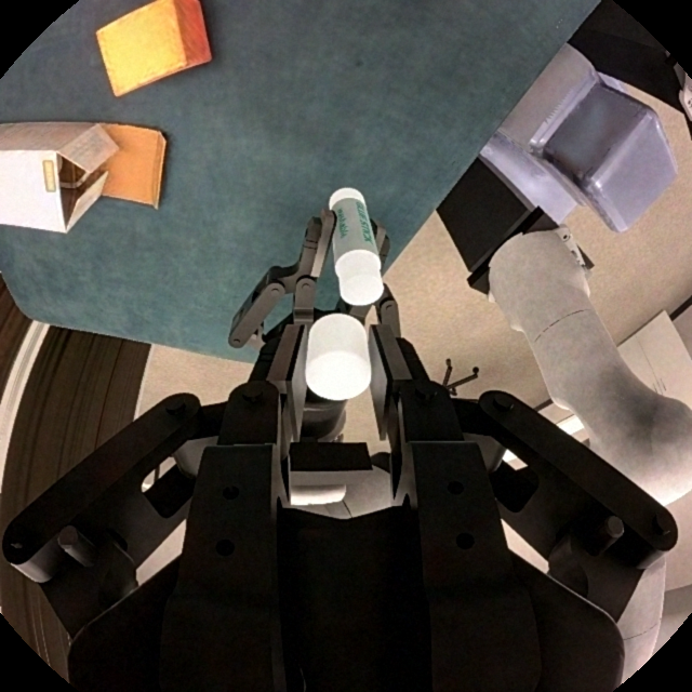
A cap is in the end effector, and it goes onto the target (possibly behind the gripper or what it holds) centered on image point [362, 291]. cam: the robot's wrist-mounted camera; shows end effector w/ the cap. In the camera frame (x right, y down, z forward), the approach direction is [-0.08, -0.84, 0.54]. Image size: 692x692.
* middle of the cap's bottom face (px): (337, 338)
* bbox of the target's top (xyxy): [340, 275, 383, 305]
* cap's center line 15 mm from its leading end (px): (338, 361)
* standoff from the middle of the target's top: 25.7 mm
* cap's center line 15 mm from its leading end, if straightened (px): (340, 370)
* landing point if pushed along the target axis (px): (333, 292)
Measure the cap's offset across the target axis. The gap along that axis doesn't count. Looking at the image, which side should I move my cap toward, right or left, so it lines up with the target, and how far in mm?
Right, 13.1 mm
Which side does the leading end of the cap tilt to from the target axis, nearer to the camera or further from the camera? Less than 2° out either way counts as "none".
further
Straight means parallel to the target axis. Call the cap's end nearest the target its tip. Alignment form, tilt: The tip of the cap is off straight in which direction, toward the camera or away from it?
The tip is off straight by 20° away from the camera.
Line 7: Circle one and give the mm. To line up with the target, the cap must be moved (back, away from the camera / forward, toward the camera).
Back, away from the camera, 1.6 mm
